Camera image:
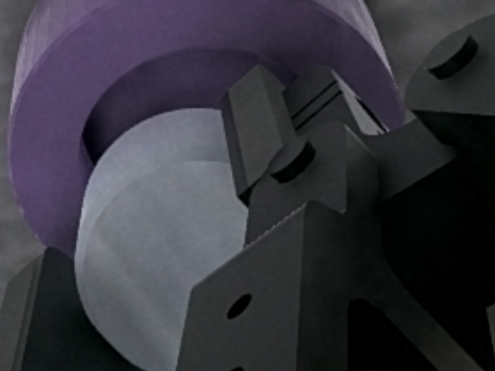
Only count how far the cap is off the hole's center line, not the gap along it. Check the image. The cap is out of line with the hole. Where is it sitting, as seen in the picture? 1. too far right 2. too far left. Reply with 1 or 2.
2

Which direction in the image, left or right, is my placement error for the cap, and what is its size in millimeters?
Left, 2.0 mm

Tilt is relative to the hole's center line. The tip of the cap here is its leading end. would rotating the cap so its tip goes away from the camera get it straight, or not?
no

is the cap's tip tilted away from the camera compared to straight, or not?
yes

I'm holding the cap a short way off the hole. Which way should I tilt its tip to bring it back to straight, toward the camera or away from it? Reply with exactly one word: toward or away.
toward

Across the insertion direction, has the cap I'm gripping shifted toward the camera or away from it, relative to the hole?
It has shifted away from the camera.
